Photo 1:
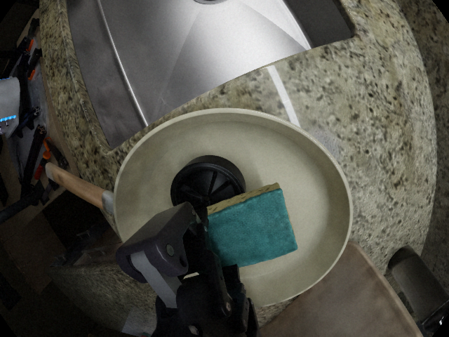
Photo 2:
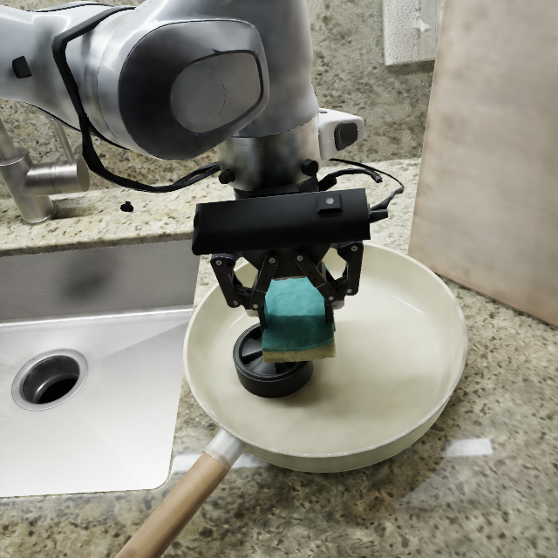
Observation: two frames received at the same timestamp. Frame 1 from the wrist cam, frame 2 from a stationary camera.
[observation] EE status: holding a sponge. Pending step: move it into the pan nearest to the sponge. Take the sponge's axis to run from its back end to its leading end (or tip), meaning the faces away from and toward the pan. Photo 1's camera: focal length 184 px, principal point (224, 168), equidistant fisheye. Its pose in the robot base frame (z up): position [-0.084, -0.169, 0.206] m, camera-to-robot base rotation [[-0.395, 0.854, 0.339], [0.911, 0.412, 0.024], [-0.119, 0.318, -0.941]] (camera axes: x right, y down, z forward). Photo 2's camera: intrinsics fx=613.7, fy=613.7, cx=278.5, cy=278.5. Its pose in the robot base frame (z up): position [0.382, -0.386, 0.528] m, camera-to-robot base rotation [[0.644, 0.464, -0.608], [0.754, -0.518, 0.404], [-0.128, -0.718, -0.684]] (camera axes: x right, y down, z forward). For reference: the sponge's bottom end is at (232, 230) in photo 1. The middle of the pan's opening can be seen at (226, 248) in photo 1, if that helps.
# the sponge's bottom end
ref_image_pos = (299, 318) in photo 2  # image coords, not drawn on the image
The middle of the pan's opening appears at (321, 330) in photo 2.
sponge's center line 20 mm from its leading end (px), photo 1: (230, 243)
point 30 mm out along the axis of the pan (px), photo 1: (222, 268)
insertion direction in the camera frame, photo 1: [0.12, -0.32, 0.94]
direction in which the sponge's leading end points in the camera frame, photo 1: [0.12, -0.31, 0.94]
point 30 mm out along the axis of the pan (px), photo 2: (319, 310)
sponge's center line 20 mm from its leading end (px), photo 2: (297, 304)
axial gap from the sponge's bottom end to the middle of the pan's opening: 2.4 mm
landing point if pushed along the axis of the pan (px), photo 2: (299, 319)
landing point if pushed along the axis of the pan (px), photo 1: (232, 229)
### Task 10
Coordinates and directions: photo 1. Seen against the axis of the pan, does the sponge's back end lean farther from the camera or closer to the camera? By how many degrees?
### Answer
0°
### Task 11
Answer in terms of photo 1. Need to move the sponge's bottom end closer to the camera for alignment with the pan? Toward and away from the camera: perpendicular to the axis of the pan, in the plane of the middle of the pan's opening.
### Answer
no
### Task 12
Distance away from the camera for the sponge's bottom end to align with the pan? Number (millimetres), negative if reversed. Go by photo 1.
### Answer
28.2
